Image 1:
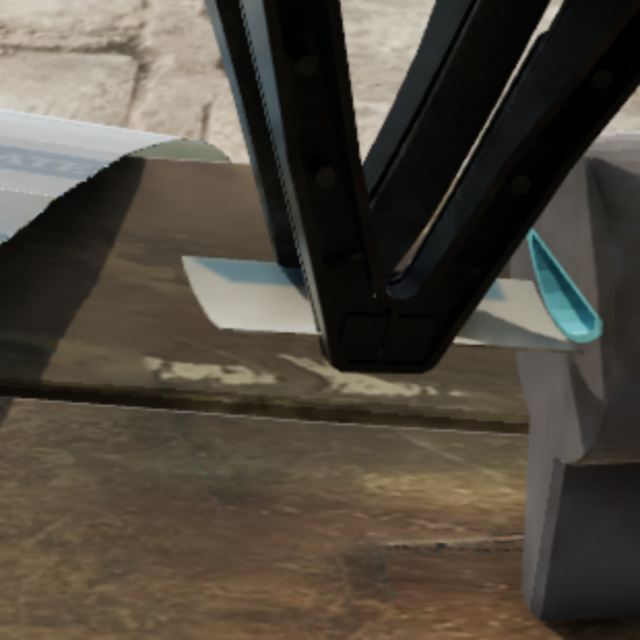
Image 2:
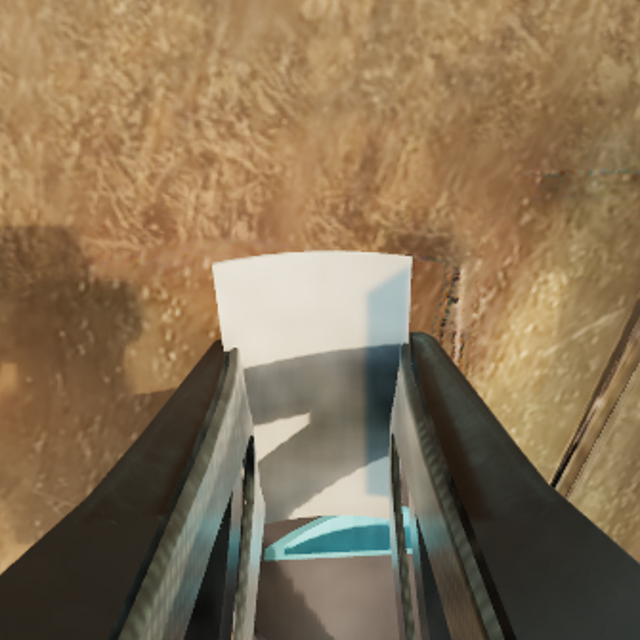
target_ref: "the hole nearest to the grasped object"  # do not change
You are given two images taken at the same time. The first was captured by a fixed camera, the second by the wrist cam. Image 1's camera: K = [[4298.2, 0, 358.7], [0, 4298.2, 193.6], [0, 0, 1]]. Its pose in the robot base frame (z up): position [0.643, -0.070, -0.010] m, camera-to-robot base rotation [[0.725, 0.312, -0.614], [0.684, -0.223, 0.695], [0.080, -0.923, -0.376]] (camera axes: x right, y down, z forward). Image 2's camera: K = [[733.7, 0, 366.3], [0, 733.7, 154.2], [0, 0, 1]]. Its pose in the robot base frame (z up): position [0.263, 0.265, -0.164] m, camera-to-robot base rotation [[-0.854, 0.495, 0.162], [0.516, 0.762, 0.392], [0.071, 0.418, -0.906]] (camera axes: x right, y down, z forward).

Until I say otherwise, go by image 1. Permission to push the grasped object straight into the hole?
No. Tilt the grasped object's tail end 6 degrees down in the image and 3 degrees farther from the camera, pivoting on its leading end. Move the grasped object 3 mm up in the image and 7 mm farther from the camera. Then slide it straight in.
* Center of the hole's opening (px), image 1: (561, 299)
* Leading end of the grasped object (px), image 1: (556, 321)
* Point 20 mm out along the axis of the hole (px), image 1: (420, 304)
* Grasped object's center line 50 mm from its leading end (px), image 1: (200, 297)
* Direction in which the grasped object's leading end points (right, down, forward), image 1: [0.94, 0.07, 0.32]
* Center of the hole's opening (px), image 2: (376, 529)
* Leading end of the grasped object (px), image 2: (324, 518)
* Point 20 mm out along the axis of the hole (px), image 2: (377, 430)
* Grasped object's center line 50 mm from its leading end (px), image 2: (312, 256)
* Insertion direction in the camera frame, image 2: [0.00, 0.91, 0.42]
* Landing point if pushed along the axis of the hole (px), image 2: (324, 533)
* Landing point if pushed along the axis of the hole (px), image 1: (579, 321)
